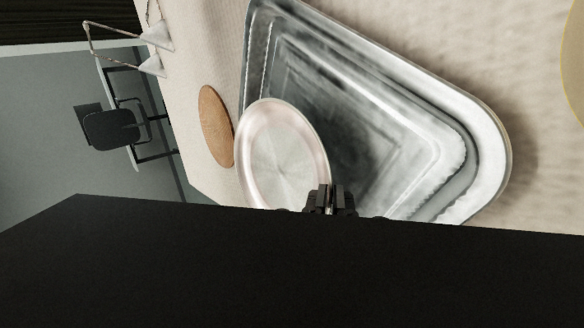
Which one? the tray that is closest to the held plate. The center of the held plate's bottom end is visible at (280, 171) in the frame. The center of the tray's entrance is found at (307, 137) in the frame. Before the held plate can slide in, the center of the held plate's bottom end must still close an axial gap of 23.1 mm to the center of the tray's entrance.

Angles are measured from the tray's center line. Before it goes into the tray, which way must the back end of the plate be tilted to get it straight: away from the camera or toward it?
The back end must be tilted 8° away from the camera.
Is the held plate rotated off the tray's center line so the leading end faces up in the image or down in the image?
down
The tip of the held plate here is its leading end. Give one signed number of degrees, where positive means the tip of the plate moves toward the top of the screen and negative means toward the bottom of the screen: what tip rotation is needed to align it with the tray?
3
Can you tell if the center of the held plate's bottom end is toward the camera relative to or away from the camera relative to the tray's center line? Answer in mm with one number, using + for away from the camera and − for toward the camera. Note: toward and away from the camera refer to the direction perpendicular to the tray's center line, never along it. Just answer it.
29
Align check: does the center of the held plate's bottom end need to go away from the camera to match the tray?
no
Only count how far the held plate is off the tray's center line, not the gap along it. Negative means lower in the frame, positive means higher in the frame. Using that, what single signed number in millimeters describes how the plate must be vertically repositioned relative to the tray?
+22 mm
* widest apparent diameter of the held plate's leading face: 110 px
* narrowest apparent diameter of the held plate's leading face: 69 px
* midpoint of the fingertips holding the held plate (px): (330, 199)
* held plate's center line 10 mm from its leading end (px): (272, 174)
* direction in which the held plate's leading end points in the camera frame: [0.77, -0.25, 0.59]
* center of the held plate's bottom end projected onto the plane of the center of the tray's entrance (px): (298, 165)
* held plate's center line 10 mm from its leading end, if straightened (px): (272, 174)
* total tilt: 9°
